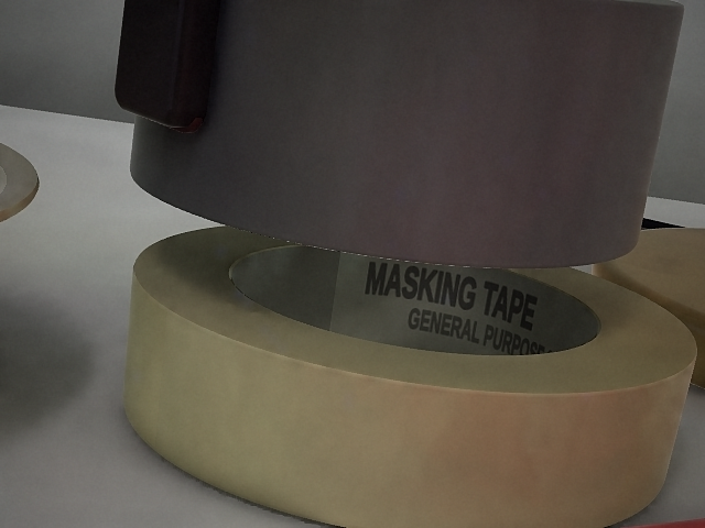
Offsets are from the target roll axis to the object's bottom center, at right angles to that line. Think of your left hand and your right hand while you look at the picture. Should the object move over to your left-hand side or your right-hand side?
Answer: It should move over to the right-hand side.

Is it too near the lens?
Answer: No

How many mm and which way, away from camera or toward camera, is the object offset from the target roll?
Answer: 4.3 mm away from the camera.
